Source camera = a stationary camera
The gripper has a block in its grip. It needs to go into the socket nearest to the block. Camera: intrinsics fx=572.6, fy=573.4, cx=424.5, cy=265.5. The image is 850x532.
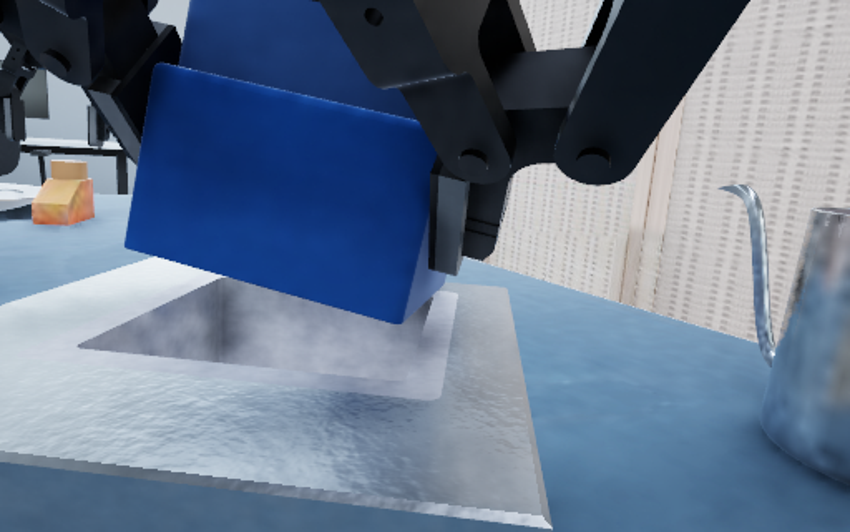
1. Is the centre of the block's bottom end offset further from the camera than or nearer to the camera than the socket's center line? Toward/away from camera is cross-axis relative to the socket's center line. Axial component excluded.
Further
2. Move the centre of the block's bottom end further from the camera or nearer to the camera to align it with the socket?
Nearer
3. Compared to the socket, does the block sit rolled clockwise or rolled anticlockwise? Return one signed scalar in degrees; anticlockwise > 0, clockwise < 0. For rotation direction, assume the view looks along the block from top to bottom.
-5
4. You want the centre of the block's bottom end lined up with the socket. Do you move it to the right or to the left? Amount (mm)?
4.6 mm left
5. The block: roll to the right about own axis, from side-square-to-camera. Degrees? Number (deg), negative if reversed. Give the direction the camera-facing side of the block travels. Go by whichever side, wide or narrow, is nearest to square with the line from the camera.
-19
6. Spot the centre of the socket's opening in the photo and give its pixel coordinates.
[290, 316]
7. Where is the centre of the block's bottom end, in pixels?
[310, 269]
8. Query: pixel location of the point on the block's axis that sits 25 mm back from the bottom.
[331, 173]
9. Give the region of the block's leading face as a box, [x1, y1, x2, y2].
[118, 233, 445, 326]
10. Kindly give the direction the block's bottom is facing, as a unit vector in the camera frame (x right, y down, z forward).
[-0.23, 0.96, 0.14]
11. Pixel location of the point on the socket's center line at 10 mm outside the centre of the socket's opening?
[291, 275]
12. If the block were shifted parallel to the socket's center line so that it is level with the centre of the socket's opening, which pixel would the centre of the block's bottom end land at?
[309, 302]
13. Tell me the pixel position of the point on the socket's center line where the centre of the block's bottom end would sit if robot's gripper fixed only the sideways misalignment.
[291, 279]
